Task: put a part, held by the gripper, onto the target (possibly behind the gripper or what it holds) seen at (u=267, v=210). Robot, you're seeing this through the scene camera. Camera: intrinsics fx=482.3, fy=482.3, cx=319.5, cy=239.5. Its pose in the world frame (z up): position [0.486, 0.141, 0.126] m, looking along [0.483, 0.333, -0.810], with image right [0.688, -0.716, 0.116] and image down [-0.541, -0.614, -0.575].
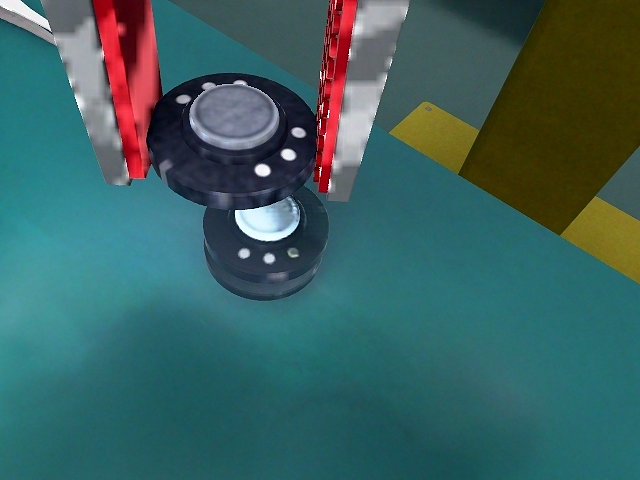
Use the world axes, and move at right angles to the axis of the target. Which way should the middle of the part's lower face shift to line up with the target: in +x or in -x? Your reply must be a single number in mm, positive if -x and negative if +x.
-9.9

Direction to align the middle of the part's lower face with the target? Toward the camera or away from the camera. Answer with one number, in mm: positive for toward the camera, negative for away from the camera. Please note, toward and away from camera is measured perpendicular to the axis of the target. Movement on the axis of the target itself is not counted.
-6.0

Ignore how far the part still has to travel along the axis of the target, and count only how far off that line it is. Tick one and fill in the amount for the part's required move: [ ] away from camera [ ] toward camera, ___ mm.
Away from camera, 6.0 mm

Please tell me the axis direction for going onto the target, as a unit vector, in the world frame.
[0.00, 0.00, -1.00]

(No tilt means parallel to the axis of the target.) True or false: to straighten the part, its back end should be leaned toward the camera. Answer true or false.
false

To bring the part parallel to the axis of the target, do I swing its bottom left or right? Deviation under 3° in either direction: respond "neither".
neither

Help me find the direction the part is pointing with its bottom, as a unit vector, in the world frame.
[0.01, 0.03, -1.00]

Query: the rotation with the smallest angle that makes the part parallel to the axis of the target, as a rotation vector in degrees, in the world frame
[-2, 1, 0]

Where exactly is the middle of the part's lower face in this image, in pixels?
[235, 145]

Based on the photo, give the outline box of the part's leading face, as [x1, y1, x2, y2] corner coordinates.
[149, 90, 317, 211]

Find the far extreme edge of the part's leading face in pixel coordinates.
[237, 90]

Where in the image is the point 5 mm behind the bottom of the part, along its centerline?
[235, 128]

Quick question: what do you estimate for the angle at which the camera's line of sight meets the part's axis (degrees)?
44°

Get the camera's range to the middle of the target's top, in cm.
13.5 cm

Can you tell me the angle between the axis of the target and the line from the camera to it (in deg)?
39°

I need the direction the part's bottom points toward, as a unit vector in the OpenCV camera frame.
[-0.13, 0.55, 0.83]

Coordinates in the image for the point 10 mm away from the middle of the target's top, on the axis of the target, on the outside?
[269, 186]

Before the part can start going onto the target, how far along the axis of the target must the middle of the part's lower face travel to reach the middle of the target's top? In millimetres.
30.1 mm

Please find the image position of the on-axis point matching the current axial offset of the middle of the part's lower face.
[271, 128]

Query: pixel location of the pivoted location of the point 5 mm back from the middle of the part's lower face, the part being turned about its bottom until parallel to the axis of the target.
[235, 127]
